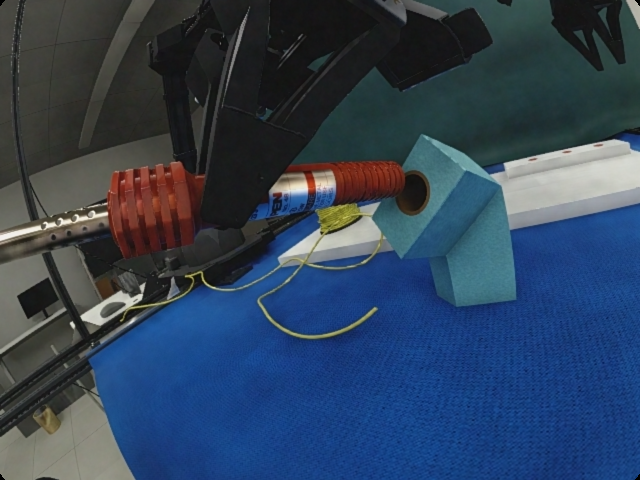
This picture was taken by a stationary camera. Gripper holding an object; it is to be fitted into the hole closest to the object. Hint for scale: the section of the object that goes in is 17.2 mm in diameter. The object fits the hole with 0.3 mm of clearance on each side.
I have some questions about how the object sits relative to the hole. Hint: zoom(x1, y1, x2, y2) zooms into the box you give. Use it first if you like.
zoom(230, 90, 440, 300)
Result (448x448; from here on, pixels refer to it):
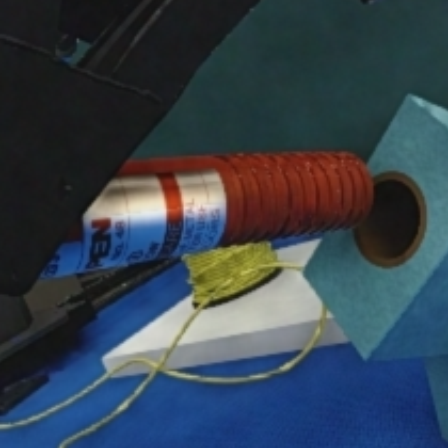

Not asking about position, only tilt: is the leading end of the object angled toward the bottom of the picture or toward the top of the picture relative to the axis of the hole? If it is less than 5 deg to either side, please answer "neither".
up

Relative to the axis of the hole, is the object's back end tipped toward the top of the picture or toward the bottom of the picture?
down

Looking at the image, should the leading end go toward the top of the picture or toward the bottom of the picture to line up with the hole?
down

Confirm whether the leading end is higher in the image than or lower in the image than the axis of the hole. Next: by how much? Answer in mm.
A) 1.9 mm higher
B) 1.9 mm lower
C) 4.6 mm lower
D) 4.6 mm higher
D

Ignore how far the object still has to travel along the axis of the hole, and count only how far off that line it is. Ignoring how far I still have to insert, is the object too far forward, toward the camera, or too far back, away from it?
It's too far back.

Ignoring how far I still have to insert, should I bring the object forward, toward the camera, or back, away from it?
I should bring it forward.

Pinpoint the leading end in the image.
(346, 190)

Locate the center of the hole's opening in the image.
(387, 219)

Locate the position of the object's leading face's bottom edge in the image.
(344, 228)

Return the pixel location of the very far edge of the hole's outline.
(359, 213)

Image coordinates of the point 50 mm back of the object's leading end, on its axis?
(143, 210)

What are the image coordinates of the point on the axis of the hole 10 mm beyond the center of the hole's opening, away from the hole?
(358, 214)

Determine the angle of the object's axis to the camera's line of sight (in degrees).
42 deg

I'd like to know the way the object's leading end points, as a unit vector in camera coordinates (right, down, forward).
[0.83, -0.20, 0.52]

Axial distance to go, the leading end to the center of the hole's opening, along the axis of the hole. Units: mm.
8.3 mm

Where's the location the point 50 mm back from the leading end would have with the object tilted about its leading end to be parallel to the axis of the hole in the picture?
(139, 154)

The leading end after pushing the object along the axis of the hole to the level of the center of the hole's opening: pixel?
(371, 195)

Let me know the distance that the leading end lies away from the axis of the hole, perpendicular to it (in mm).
7.6 mm
